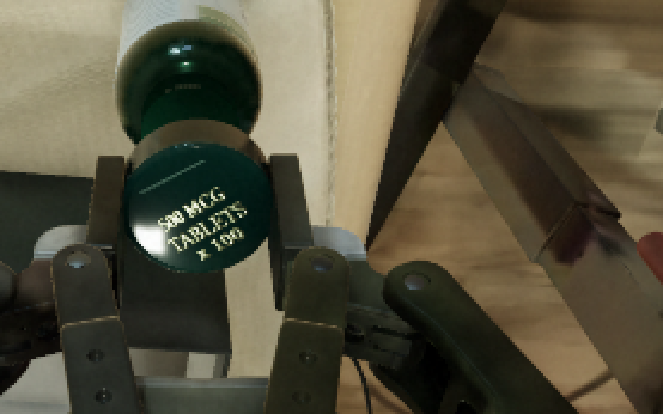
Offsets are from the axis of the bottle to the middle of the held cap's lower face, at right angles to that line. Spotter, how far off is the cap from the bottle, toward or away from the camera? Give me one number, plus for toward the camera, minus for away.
+3 mm

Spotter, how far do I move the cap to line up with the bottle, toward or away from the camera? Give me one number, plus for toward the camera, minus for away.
-3 mm

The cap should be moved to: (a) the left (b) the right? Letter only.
a
